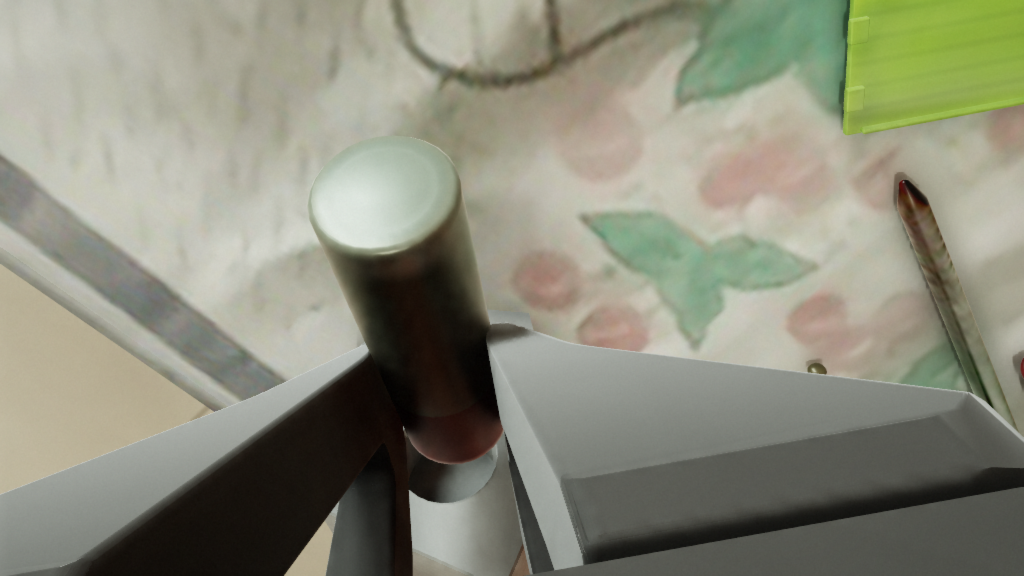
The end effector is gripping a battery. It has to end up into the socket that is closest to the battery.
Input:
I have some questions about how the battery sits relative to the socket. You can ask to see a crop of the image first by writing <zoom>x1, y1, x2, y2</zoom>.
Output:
<zoom>280, 186, 670, 576</zoom>
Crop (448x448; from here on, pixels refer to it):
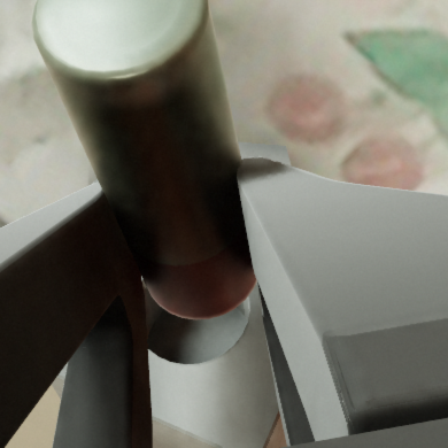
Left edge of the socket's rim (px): [133, 320]
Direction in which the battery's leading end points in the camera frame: [0.09, 0.54, 0.83]
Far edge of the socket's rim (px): [180, 254]
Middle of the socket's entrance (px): [191, 307]
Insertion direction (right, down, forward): [0.03, 0.54, 0.84]
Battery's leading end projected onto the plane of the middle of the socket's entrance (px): [212, 315]
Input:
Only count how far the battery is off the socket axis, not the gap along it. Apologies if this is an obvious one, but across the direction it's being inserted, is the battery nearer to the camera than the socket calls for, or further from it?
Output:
nearer
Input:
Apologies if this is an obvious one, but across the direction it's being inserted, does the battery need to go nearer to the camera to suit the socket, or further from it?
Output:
further
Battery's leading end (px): [204, 270]
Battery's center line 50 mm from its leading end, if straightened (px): [155, 3]
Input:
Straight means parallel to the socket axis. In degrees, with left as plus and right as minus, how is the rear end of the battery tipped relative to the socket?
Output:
+3°
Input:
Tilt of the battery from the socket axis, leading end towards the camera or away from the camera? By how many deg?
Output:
Towards, 1°
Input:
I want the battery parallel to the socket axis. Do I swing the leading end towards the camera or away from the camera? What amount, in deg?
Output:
Away, 1°
